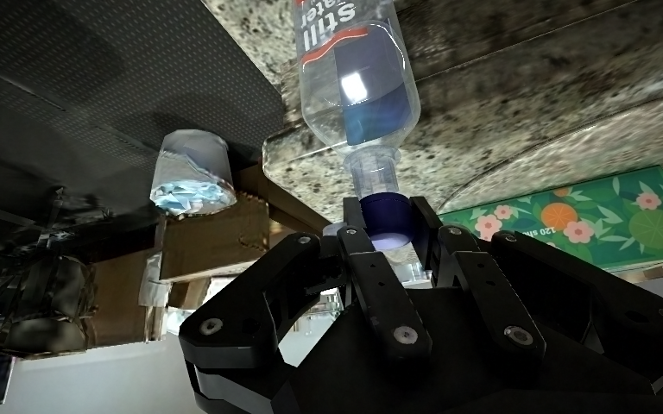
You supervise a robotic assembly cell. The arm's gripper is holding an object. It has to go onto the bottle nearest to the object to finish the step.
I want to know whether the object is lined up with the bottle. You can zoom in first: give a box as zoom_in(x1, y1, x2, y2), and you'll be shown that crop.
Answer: zoom_in(330, 160, 440, 270)
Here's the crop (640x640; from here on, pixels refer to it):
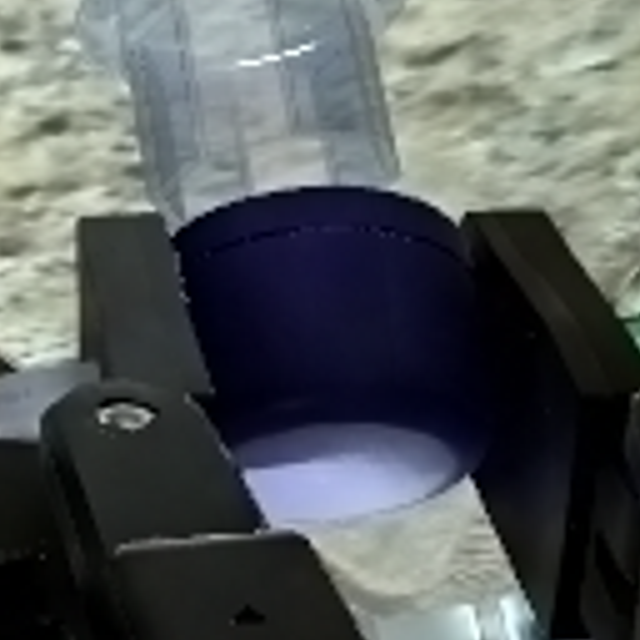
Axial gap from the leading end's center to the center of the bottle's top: 7.1 mm
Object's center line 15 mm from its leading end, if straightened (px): [335, 421]
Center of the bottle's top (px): [275, 188]
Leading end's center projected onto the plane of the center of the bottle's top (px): [294, 196]
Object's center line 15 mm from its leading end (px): [321, 416]
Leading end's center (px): [307, 266]
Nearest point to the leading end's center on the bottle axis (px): [288, 259]
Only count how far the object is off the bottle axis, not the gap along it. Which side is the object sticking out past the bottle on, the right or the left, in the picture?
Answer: right
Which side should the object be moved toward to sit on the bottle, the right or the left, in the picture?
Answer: left
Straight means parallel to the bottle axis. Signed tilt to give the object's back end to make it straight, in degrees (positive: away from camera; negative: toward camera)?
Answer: +7°
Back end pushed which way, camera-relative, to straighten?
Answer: Away from the camera.
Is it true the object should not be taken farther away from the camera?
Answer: Yes
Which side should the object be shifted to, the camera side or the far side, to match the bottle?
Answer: The camera side, 2.7 mm.
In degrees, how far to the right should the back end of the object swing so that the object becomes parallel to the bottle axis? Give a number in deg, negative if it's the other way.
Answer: 4
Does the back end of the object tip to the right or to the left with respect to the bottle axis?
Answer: Left
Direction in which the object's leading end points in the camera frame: [-0.01, -0.88, 0.48]
